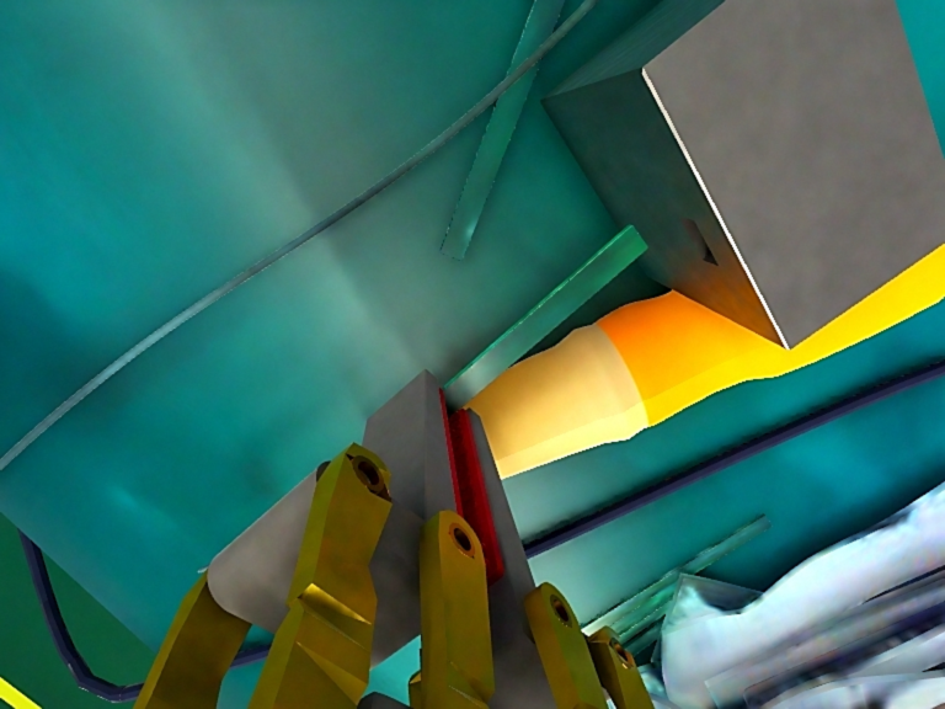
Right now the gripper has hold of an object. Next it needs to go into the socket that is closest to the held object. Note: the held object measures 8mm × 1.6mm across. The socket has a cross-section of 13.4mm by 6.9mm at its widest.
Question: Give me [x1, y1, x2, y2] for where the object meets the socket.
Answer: [580, 120, 790, 330]
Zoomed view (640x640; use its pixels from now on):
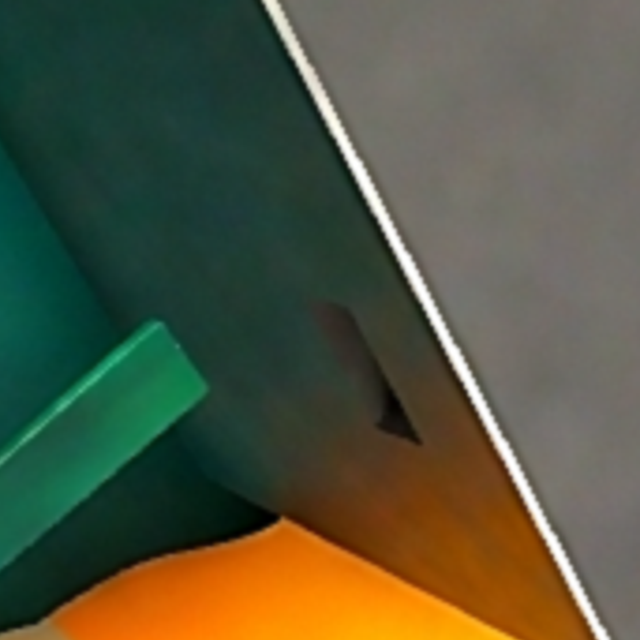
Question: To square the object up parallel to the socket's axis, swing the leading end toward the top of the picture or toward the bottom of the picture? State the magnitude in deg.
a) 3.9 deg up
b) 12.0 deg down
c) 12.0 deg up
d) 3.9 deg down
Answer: d
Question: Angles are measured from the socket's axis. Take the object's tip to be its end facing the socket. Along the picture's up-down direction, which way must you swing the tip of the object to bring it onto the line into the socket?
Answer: Downward
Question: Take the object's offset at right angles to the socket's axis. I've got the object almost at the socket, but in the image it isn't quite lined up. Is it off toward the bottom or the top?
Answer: top
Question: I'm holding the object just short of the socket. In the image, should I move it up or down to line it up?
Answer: down
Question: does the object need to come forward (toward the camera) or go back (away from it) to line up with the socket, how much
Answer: forward, 7 mm
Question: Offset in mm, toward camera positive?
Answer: -7 mm
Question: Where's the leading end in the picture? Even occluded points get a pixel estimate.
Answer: [182, 353]
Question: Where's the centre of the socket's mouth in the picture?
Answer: [362, 370]
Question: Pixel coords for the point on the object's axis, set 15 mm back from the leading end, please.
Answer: [40, 475]
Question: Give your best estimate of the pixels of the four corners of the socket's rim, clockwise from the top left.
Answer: [301, 294], [347, 306], [423, 446], [375, 428]
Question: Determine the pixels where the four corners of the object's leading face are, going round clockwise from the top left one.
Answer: [152, 315], [161, 320], [211, 390], [203, 385]
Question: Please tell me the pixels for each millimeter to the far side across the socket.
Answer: 4.5
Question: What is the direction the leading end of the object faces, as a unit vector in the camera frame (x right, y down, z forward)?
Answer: [0.74, -0.65, -0.20]
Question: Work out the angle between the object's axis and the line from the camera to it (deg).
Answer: 80.2 deg
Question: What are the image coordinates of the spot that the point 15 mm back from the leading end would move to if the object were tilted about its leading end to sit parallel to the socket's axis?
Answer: [33, 465]
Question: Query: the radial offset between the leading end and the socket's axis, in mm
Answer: 12 mm
